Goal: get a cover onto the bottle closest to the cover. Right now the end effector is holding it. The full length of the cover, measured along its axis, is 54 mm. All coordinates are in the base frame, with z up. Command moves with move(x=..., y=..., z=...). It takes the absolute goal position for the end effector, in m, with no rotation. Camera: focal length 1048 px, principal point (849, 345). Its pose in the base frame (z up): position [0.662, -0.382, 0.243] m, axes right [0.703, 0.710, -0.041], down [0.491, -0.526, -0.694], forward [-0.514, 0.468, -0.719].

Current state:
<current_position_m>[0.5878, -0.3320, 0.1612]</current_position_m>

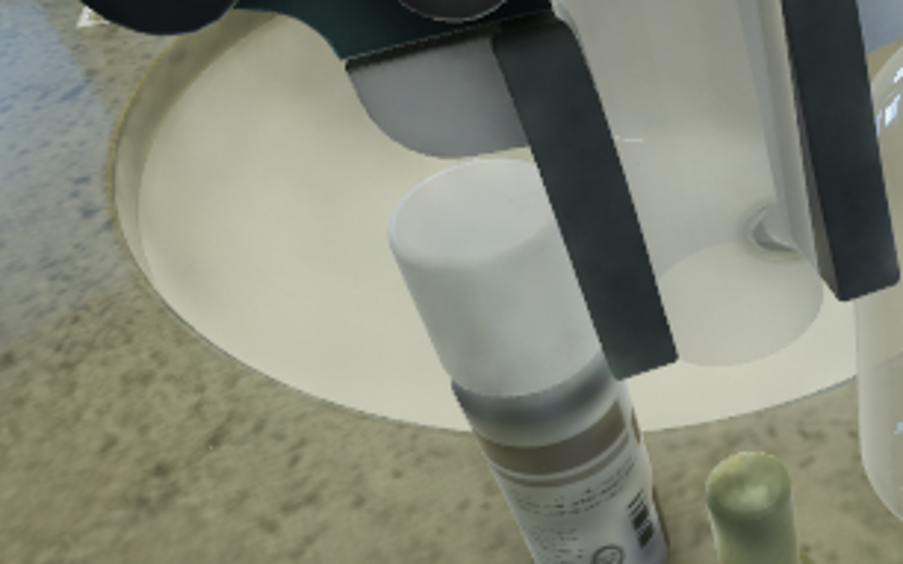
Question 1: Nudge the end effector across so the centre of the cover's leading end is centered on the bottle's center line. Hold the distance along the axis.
move(x=0.5887, y=-0.3353, z=0.1612)
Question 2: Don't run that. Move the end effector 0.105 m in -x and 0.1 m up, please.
move(x=0.4828, y=-0.3320, z=0.2612)
